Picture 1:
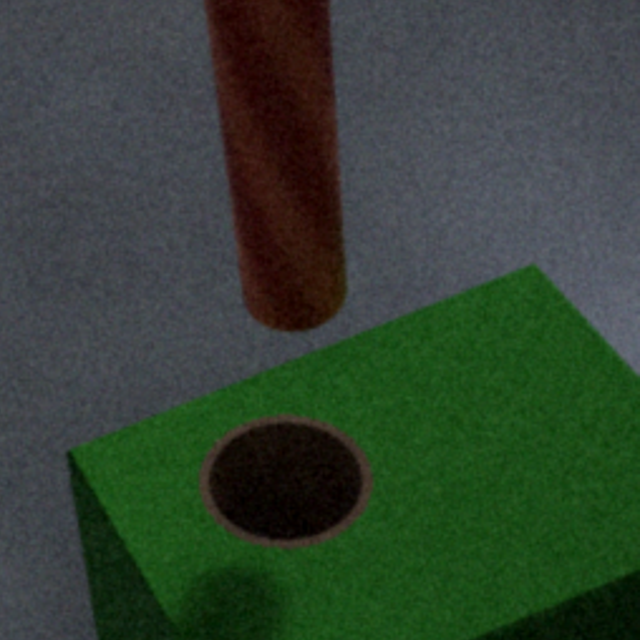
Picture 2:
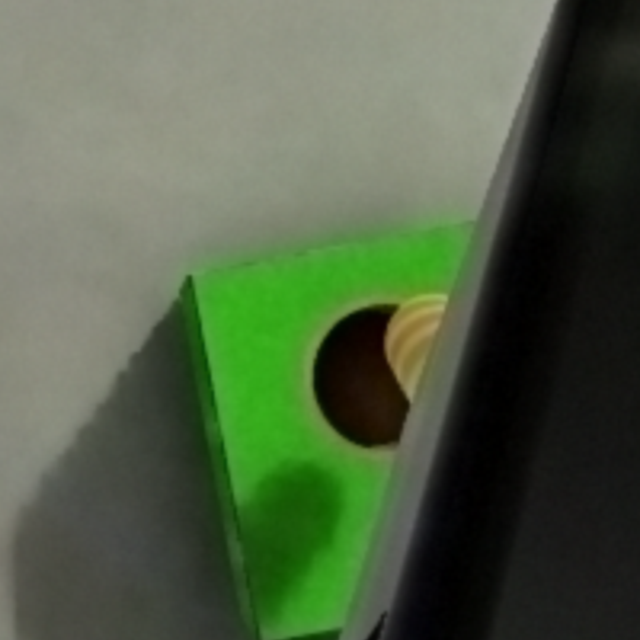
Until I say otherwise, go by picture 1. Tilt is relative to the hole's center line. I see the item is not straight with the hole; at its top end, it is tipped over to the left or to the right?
It is tipped to the left.

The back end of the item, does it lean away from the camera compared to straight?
No

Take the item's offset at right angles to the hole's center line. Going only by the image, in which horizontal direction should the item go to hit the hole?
Leftward

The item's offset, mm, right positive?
1.3 mm

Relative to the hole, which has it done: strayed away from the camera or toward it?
away
